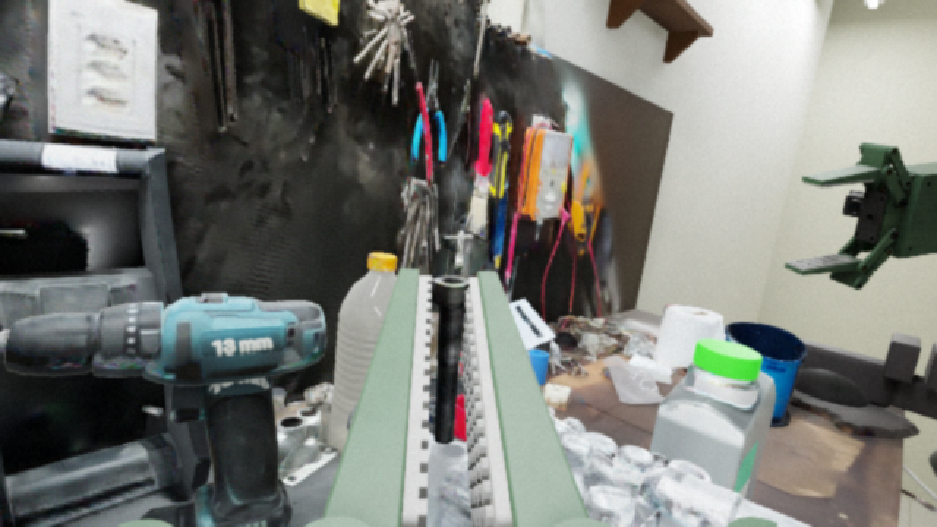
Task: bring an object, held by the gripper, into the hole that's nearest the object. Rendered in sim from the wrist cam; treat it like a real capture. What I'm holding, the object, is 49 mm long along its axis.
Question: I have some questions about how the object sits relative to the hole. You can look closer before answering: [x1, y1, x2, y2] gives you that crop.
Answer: [370, 310, 520, 460]
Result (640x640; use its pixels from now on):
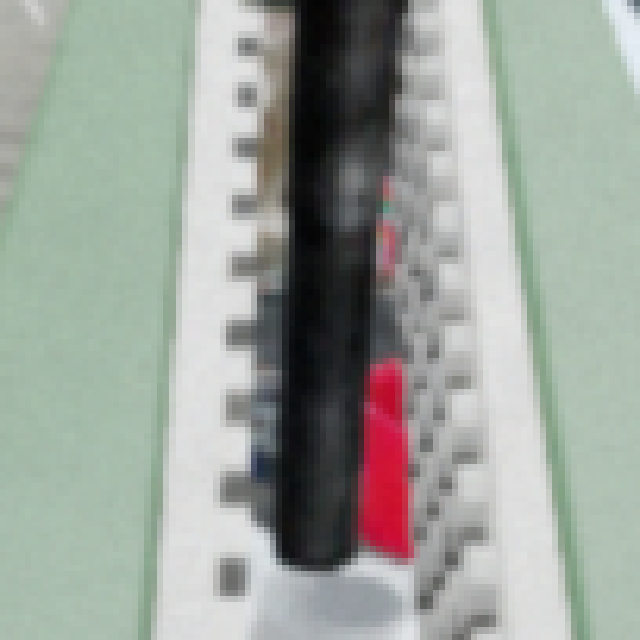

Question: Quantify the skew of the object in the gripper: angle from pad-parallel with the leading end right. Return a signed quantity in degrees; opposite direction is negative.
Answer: 0

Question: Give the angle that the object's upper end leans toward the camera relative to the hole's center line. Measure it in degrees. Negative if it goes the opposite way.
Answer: 15

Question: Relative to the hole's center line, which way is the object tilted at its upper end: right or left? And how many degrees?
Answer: left, 3°

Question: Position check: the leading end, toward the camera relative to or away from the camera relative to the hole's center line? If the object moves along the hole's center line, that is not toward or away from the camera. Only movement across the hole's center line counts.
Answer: away
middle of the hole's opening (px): (351, 597)
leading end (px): (314, 561)
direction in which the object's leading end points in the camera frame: [-0.06, 0.91, 0.42]
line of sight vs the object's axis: 47°
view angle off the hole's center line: 60°
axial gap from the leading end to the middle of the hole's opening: 1.1 mm
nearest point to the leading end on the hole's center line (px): (353, 581)
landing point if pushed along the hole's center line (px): (312, 577)
